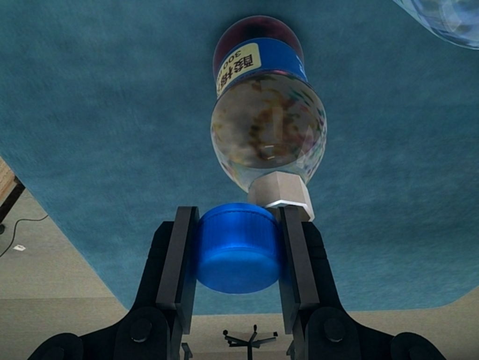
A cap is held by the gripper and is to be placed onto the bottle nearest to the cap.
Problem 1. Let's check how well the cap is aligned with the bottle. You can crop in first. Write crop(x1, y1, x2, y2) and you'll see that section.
crop(80, 60, 370, 350)
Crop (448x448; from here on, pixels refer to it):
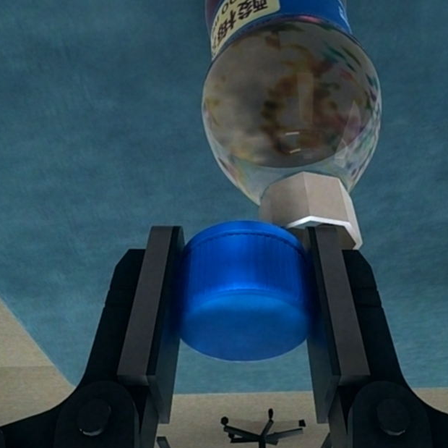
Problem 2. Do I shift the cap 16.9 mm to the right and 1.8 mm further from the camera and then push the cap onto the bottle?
Not yet. Tilt the cap's back end 5 deg further from the camera, pivoting on its leading end. Then make that move, and guide it straight on.
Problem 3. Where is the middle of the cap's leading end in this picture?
(243, 263)
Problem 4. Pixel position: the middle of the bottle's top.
(311, 248)
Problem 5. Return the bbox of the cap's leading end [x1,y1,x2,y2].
[180, 219, 306, 300]
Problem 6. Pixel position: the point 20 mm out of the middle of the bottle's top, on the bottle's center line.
(322, 323)
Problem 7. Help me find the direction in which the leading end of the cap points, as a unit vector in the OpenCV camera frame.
[-0.02, -0.66, 0.75]
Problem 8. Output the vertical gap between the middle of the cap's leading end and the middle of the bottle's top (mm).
4.2 mm
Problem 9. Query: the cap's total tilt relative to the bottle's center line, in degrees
5 deg
